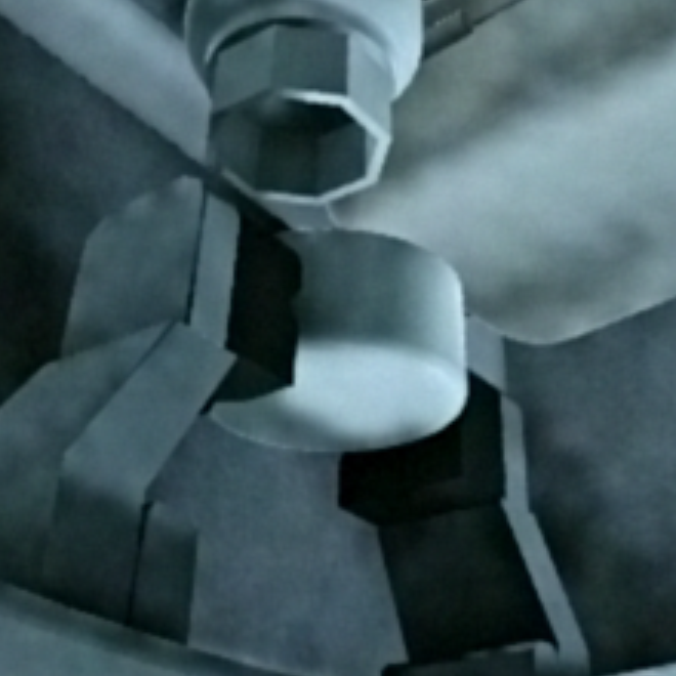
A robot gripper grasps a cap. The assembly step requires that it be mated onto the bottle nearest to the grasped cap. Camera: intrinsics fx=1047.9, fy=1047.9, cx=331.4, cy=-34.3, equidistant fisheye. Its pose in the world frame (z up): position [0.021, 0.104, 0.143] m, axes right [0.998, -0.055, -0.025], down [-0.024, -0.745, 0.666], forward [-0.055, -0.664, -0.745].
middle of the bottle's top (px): (295, 150)
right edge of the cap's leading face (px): (459, 299)
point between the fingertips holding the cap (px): (326, 307)
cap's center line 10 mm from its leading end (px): (330, 372)
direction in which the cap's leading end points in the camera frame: [0.02, -0.67, 0.74]
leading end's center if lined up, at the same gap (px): (287, 286)
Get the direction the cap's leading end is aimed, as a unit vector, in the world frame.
[0.00, 0.01, -1.00]
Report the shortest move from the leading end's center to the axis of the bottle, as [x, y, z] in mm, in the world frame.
[-5.1, 2.1, 0.0]
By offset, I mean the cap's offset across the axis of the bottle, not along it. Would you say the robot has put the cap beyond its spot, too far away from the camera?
Yes
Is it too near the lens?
No
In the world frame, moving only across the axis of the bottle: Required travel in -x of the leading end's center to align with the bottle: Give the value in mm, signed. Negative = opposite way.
5.1
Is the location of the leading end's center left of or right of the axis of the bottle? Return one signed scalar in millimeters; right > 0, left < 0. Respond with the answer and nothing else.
5.2
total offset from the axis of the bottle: 5.5 mm
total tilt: 0.3°
